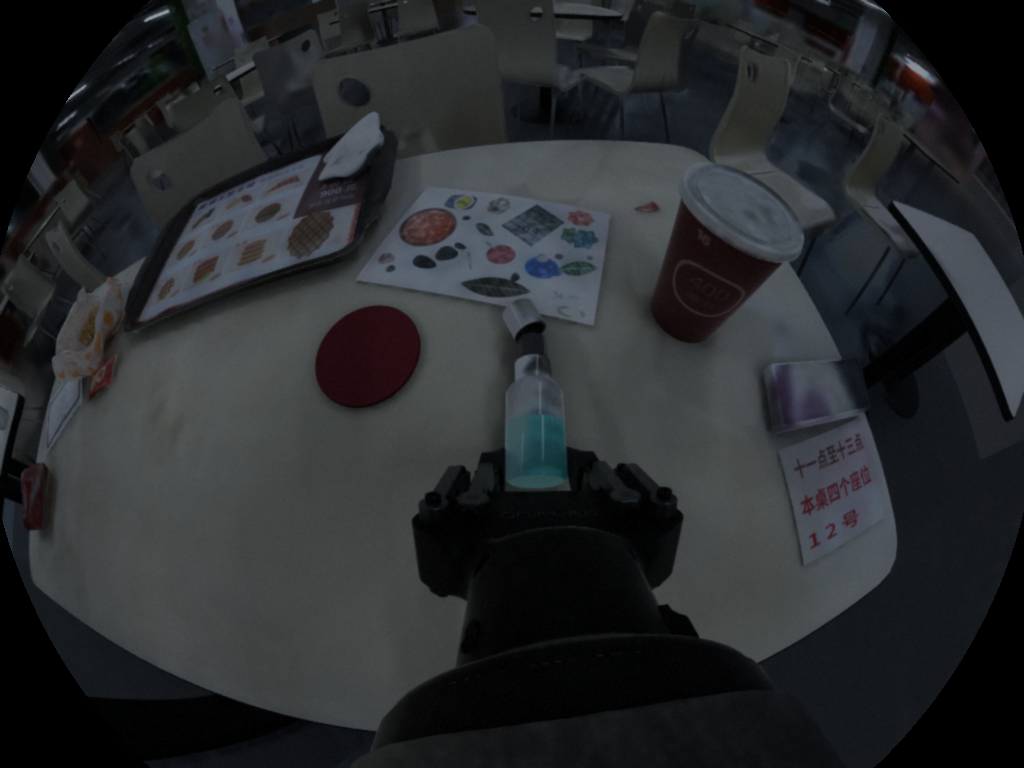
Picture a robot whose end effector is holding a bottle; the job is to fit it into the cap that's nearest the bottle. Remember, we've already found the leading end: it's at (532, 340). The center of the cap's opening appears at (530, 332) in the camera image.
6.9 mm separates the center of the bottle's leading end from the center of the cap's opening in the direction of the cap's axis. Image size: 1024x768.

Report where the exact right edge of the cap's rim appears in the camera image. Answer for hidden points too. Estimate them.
(543, 325)
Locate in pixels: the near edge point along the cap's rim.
(527, 325)
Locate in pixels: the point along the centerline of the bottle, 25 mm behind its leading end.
(533, 371)
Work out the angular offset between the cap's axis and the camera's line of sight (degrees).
62 degrees
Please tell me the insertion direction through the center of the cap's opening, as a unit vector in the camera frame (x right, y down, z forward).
[-0.41, -0.83, 0.38]
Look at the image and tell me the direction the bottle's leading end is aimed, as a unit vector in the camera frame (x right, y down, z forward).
[0.00, -0.87, 0.49]
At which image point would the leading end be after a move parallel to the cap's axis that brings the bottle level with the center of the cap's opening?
(528, 333)
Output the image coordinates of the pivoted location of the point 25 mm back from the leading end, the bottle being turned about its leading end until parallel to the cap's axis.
(548, 369)
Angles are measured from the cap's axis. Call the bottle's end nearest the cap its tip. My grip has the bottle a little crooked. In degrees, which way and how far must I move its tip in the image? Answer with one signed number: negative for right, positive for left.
22°
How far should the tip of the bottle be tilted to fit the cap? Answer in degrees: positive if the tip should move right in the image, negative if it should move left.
-22°
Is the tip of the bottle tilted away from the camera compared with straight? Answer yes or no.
yes
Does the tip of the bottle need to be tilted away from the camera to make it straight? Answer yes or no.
no
